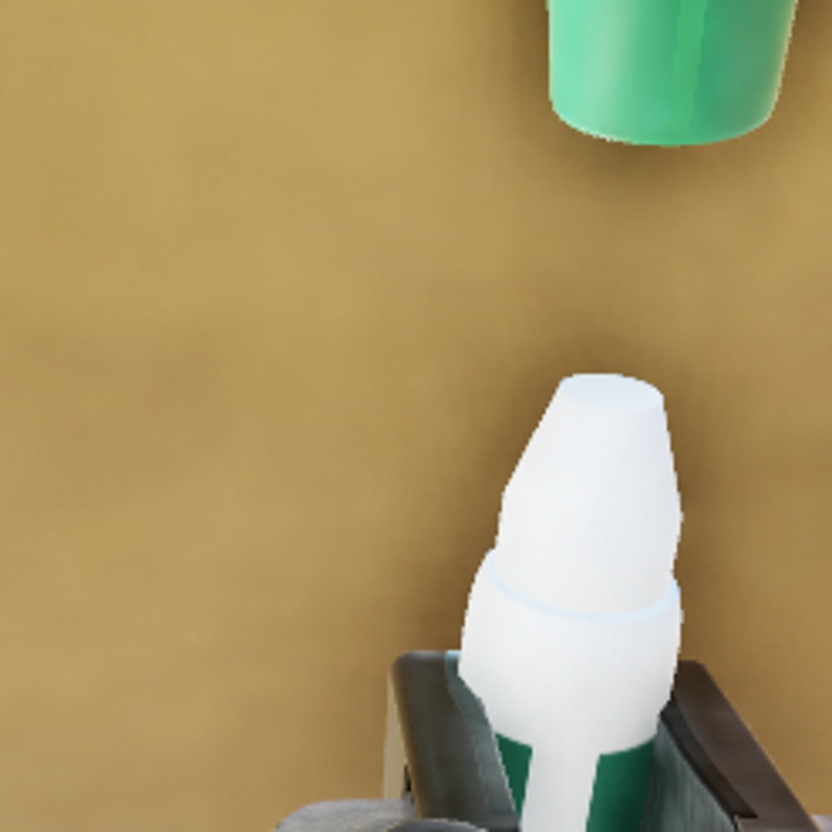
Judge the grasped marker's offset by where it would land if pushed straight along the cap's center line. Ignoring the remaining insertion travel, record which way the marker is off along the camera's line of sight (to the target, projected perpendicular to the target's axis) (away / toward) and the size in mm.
Toward, 3.4 mm

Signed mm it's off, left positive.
1.9 mm

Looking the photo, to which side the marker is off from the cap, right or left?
Left

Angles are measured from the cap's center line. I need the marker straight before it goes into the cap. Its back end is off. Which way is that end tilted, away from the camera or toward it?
Toward the camera.

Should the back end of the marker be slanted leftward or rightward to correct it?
It should be slanted rightward.
